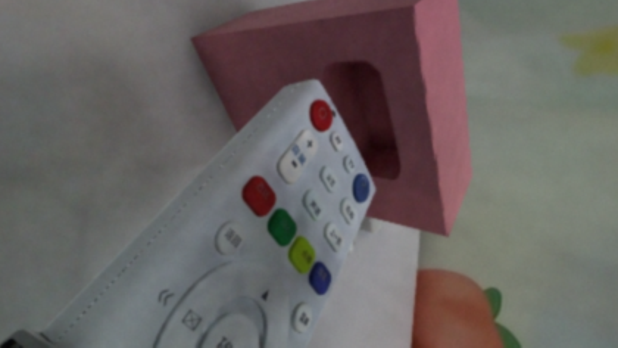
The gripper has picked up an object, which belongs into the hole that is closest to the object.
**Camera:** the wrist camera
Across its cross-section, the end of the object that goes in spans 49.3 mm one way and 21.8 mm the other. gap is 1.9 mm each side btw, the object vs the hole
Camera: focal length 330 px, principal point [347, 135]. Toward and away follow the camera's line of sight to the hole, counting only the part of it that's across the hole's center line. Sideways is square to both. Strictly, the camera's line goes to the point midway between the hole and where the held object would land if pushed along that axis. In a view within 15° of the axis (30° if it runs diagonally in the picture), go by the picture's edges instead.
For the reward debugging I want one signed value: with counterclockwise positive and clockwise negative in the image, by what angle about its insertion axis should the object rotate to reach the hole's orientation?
-8°
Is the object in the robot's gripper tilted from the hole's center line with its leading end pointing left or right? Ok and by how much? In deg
Left, 7°
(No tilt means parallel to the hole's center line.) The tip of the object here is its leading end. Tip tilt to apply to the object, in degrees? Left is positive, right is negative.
-7°
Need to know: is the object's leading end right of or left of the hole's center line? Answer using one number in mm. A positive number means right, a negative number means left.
-5
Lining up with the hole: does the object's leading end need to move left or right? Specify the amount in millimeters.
Right, 5 mm
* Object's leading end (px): [334, 138]
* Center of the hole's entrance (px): [363, 125]
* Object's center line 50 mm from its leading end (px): [252, 262]
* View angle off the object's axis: 49°
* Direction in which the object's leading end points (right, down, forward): [0.39, -0.62, 0.68]
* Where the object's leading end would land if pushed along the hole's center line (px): [355, 114]
